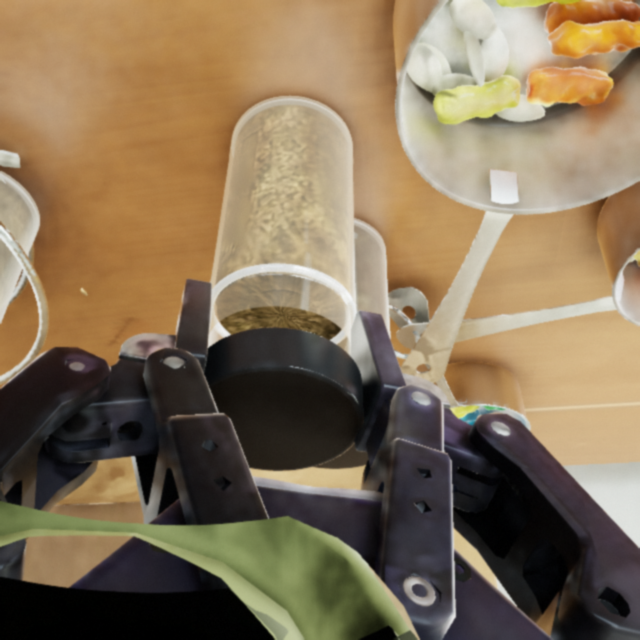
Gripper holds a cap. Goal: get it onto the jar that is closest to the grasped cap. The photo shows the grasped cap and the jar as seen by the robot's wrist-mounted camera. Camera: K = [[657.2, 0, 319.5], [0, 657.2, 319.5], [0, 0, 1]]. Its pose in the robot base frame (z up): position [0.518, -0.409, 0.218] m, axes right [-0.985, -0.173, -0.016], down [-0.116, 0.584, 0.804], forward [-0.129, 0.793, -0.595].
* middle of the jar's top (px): (281, 318)
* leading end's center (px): (277, 385)
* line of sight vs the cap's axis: 51.0°
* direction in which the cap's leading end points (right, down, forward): [0.00, -0.71, 0.70]
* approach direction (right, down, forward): [0.02, -0.80, 0.59]
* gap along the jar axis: 23.3 mm
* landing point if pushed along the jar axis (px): (281, 314)

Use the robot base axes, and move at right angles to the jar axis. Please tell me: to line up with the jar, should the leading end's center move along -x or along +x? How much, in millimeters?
-x, 0.1 mm

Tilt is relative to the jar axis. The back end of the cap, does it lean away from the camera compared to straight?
No

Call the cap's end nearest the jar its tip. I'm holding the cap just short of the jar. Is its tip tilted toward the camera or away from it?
Away from the camera.

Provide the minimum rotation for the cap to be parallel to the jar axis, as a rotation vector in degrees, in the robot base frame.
[-8, 0, 0]

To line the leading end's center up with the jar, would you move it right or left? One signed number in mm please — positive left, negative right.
+0.1

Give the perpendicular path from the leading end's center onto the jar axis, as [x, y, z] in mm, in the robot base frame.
[-0.1, 2.0, 0.0]

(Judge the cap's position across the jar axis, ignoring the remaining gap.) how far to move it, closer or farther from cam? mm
farther, 2.0 mm

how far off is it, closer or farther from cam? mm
closer, 2.0 mm
